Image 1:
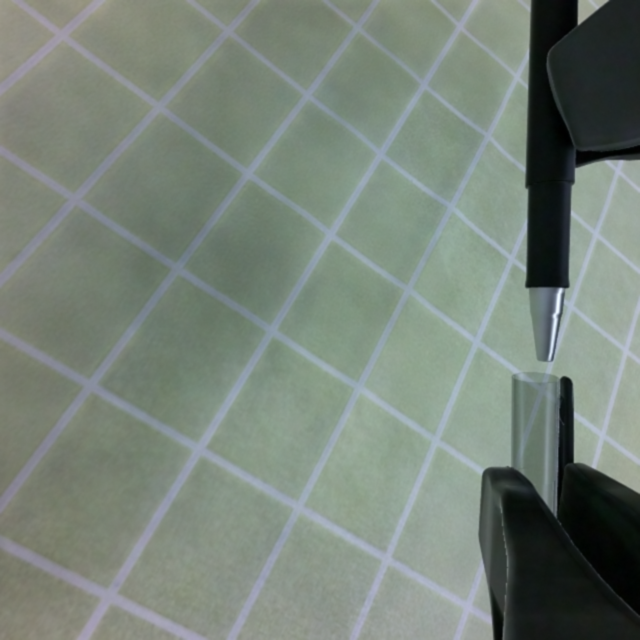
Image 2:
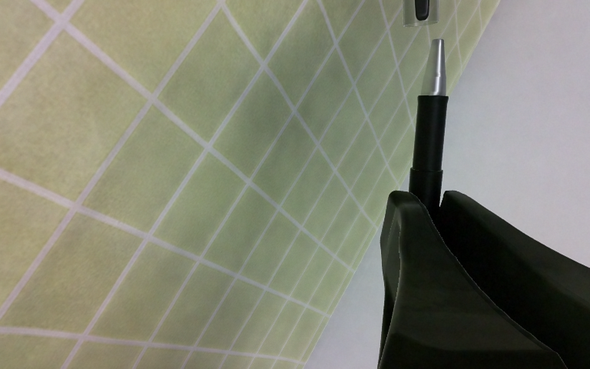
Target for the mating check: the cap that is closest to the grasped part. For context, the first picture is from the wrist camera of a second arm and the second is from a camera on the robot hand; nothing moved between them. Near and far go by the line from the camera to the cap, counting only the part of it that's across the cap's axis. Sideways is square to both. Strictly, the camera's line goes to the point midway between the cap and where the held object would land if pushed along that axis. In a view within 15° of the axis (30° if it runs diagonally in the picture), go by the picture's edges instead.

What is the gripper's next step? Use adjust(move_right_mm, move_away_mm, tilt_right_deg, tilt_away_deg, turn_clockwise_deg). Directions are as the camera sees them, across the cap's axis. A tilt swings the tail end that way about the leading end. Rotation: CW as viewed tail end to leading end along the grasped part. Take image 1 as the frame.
adjust(-1.9, 4.1, 0, -6, 0)
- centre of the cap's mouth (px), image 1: (535, 377)
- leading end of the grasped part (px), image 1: (544, 361)
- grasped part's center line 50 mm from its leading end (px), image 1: (551, 121)
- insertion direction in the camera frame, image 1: [0.04, 0.99, 0.13]
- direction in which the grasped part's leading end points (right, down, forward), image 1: [-0.01, 1.00, 0.03]
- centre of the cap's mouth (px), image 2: (421, 24)
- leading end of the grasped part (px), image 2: (438, 39)
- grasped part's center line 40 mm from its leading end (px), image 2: (425, 179)
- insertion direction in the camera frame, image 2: [-0.08, -0.97, -0.23]
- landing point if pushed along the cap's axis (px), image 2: (437, 22)
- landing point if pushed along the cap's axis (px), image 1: (544, 382)
